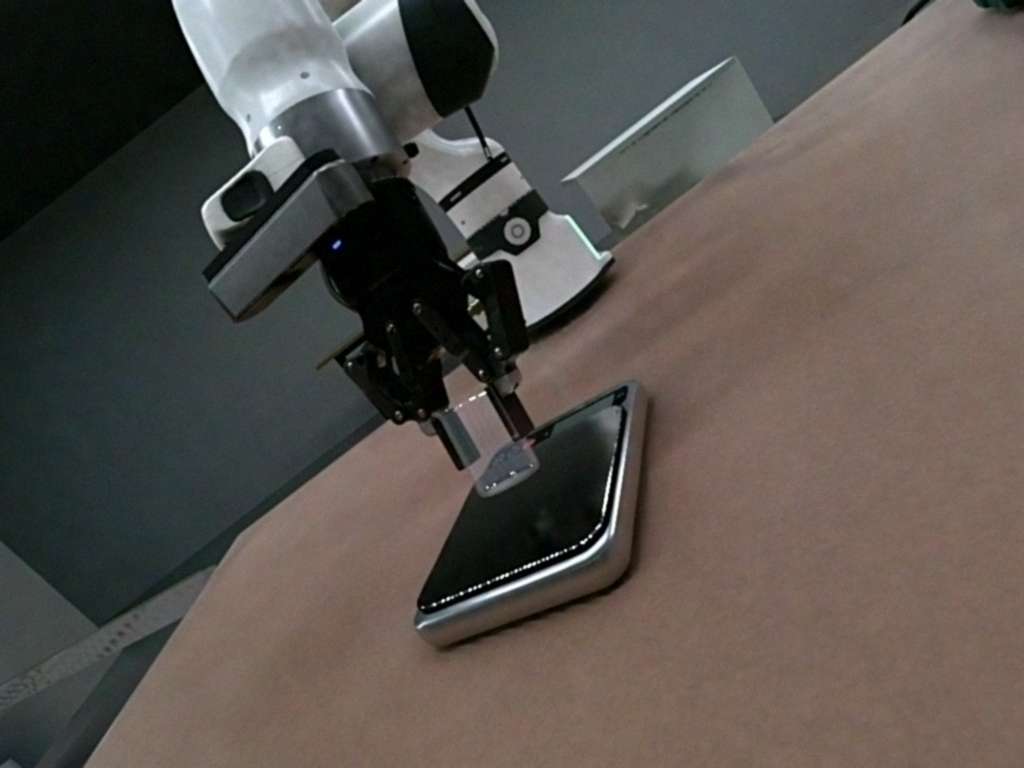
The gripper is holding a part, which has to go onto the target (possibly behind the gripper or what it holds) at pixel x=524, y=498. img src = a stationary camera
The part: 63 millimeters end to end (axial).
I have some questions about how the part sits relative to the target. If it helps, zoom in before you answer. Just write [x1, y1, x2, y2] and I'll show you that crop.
[290, 290, 680, 680]
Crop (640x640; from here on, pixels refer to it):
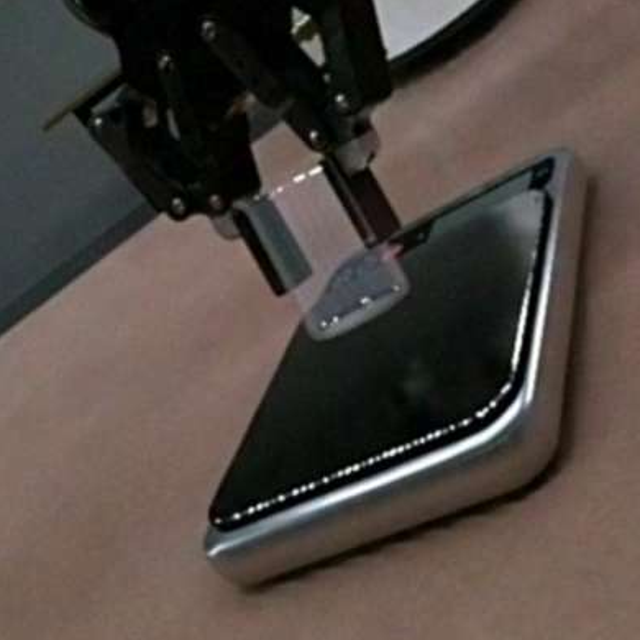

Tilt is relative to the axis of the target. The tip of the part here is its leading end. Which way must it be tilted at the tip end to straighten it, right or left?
right

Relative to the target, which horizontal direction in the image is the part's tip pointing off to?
Left

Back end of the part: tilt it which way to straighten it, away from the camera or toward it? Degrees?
Toward the camera, 14°
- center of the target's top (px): [385, 342]
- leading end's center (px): [363, 316]
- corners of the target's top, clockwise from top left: [307, 301], [551, 175], [511, 407], [192, 536]
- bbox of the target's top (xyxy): [192, 175, 551, 536]
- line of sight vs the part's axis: 83°
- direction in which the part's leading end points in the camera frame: [0.46, 0.89, -0.02]
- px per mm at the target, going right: 2.5
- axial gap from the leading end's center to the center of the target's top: 14 mm
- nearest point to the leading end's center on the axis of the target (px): [364, 316]
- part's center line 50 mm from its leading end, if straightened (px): [285, 220]
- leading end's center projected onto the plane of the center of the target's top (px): [384, 342]
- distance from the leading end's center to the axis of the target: 1 mm
